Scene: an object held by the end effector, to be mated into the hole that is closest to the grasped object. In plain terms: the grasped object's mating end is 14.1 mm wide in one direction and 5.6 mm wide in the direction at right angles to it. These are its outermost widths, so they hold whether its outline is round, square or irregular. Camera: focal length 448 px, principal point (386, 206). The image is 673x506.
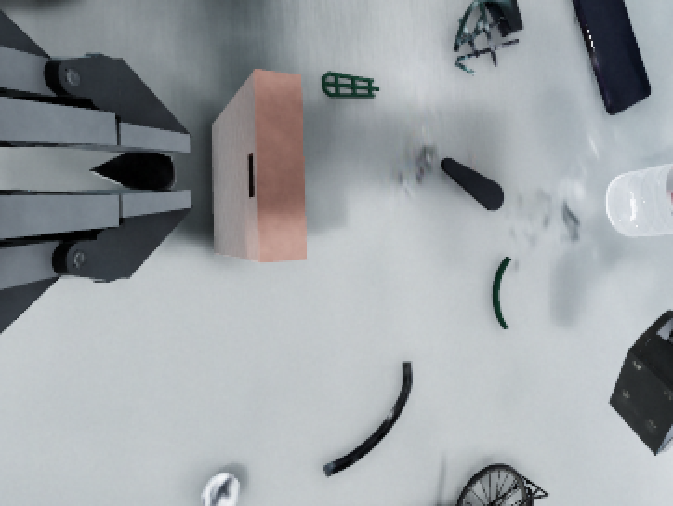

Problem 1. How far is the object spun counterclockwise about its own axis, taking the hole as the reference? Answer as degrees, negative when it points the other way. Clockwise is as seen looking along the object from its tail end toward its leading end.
+7.8
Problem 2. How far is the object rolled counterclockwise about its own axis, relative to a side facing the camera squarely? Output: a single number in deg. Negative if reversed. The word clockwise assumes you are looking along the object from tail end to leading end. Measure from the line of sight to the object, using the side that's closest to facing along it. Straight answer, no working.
+14.9
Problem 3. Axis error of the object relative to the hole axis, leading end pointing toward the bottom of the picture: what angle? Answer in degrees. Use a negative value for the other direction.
+0.5
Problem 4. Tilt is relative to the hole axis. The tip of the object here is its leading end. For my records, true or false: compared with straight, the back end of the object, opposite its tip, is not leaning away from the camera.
False
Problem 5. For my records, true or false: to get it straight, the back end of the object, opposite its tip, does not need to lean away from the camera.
True
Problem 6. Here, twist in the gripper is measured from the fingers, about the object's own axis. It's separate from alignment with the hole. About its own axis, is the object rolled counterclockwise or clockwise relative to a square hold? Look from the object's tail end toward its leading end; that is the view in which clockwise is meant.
counterclockwise
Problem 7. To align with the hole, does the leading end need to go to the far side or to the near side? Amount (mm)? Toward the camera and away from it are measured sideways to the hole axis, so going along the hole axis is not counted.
Can't tell exactly from this view: probably between 8.0 mm to the near side and 5.0 mm to the far side. A closer look or another angle would help.
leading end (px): (175, 172)
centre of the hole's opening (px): (251, 175)
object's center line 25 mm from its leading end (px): (92, 170)
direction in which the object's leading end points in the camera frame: [0.96, 0.01, 0.27]
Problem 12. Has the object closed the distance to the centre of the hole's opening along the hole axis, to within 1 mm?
no
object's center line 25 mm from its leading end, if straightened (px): (88, 170)
